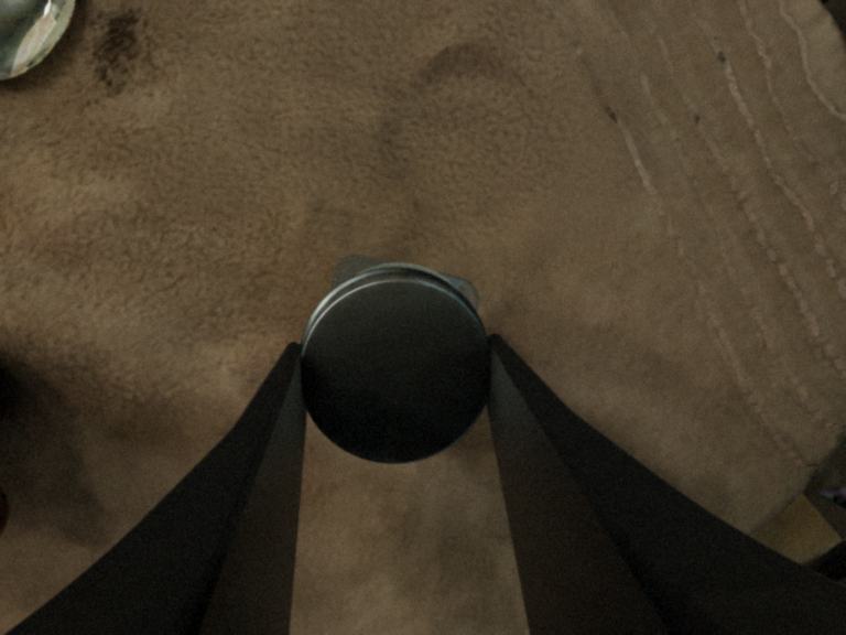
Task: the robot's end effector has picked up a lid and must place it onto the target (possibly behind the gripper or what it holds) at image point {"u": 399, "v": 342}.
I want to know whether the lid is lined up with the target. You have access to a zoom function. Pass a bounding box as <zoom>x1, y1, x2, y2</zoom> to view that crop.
<zoom>220, 180, 590, 550</zoom>
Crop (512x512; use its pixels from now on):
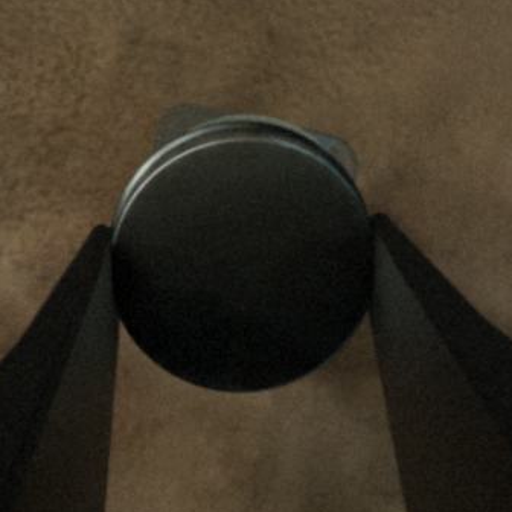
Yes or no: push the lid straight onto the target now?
No. Swing the lid's rear end 12 degrees toward the top of the picture, pivoting on its leading end. Move the lid 1.1 mm to the right and 3.9 mm toward the top of the picture. Then push it straight on.
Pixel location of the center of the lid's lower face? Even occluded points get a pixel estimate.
[242, 250]
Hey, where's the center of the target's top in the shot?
[247, 225]
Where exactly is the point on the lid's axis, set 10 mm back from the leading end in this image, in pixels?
[244, 268]
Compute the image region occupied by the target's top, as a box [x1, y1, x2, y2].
[134, 114, 357, 337]
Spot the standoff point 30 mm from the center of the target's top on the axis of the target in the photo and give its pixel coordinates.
[256, 237]
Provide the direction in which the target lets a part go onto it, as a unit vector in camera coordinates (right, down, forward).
[-0.08, -0.01, 1.00]
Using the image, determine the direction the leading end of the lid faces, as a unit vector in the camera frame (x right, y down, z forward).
[-0.08, -0.21, 0.97]
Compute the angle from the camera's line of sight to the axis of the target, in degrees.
4
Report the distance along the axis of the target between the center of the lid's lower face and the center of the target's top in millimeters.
Hard to tell when looking along the axis: roughly 0 to 9 mm. A look from the side would help.
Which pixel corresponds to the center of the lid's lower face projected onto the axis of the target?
[248, 227]
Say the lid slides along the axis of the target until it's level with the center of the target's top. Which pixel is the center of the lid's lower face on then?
[241, 248]
